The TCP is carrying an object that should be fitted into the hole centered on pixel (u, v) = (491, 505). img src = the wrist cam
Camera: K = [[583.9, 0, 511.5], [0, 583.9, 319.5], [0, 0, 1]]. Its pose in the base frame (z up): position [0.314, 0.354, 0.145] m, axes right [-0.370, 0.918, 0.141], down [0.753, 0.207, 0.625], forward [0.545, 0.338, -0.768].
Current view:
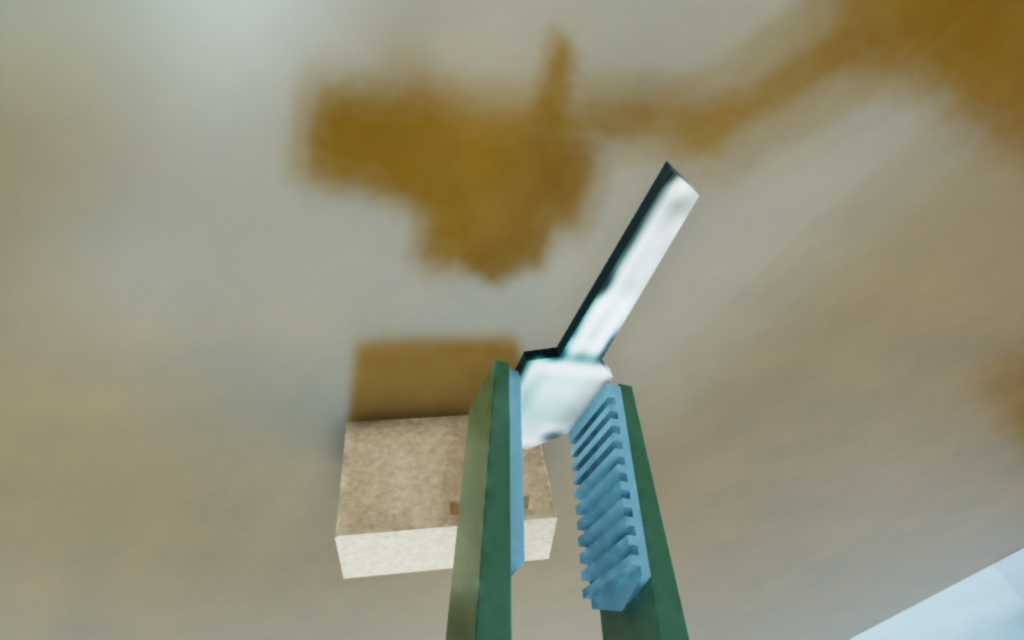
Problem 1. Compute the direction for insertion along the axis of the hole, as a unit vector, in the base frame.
[0.95, 0.30, 0.00]
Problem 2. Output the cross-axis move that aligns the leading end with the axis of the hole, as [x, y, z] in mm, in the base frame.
[2.0, -6.4, -1.4]
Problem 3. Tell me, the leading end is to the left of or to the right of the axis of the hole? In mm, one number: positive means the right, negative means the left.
6.8
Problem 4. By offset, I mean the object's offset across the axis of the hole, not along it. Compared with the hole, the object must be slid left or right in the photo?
Left
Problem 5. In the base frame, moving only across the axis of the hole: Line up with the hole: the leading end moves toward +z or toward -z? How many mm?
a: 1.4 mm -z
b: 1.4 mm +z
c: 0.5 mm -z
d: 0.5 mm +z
a
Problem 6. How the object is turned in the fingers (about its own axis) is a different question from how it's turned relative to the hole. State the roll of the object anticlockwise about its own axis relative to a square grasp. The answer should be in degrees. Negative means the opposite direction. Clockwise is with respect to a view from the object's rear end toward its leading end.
8.1
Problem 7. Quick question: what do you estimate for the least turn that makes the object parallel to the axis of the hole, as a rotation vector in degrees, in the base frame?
[2, -7, 13]
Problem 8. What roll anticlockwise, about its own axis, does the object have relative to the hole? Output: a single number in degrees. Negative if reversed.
3.1
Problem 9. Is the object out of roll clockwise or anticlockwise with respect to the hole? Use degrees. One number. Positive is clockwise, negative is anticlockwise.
-3.1
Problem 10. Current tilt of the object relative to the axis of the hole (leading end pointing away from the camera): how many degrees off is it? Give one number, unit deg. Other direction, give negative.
4.4
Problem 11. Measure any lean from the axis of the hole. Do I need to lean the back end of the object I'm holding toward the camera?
No.
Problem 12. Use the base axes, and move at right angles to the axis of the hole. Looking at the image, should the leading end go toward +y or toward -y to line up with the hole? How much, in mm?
-y, 6.4 mm
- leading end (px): (520, 444)
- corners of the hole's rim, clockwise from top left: (449, 501), (529, 495), (532, 508), (450, 515)
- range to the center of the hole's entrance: 19.4 cm
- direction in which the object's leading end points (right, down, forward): [-0.31, 0.68, 0.66]
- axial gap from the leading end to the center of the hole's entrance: 30.6 mm
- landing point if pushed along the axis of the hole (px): (512, 507)
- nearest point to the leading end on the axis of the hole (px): (496, 442)
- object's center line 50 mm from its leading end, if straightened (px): (538, 304)
